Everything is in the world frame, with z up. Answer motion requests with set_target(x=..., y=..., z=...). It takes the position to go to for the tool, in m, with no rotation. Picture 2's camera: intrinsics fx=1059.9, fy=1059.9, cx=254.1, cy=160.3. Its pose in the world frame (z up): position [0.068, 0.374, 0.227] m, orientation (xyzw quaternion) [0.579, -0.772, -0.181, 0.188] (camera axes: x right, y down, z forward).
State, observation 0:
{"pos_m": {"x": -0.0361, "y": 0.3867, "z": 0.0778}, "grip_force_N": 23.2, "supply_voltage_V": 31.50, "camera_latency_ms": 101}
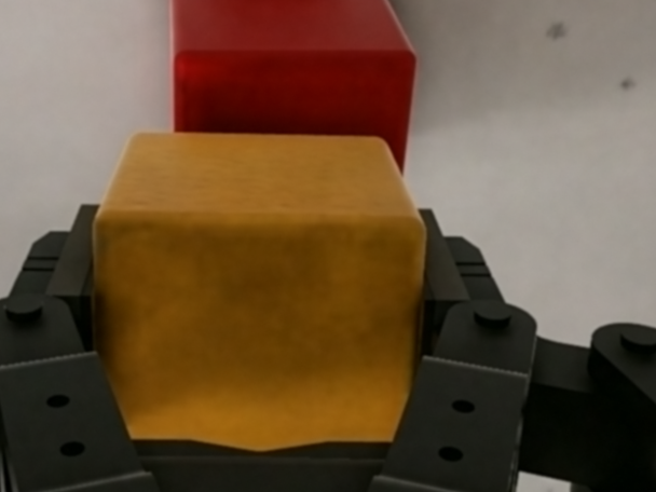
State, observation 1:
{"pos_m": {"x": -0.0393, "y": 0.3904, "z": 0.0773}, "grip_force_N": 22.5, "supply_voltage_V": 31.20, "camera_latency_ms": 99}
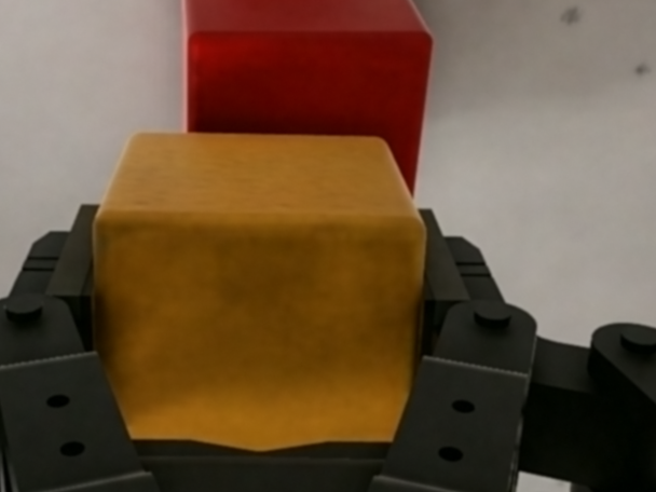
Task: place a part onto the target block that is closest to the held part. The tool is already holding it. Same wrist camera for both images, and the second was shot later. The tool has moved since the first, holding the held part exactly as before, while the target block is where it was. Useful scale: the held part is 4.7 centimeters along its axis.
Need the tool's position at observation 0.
{"x": -0.0361, "y": 0.3867, "z": 0.0778}

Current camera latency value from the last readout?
99 ms

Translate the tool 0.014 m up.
set_target(x=-0.0393, y=0.3904, z=0.0913)

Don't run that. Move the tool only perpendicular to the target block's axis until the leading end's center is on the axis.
set_target(x=-0.0300, y=0.3760, z=0.0773)
